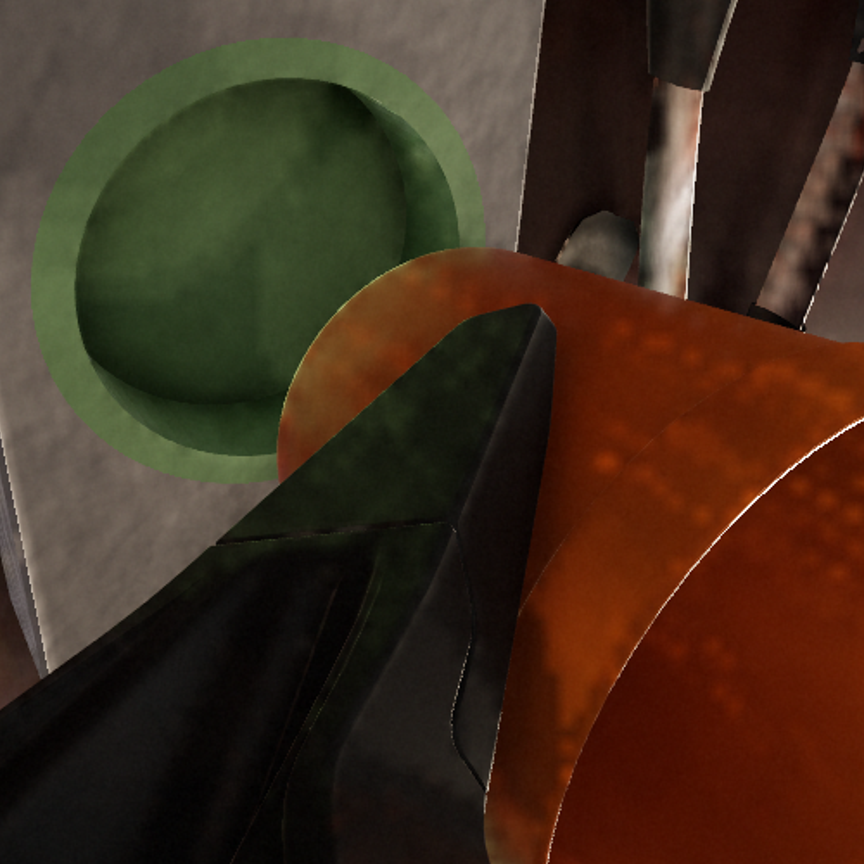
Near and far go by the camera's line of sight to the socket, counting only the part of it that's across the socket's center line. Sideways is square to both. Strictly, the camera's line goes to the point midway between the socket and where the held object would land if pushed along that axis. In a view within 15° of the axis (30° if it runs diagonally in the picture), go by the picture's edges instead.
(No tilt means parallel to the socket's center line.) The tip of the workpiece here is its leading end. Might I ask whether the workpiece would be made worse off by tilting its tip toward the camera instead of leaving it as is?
No
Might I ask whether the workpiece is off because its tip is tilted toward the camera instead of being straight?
No
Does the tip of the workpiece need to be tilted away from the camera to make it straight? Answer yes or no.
no
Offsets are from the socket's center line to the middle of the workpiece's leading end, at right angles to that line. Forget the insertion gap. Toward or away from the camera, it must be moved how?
Toward the camera
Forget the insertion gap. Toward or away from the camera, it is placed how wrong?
Too far away from the camera
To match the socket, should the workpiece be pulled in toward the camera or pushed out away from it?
Pulled in
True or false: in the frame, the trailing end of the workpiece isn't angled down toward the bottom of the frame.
True
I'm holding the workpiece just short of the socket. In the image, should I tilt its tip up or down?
Up
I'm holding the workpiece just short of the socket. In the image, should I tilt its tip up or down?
Up
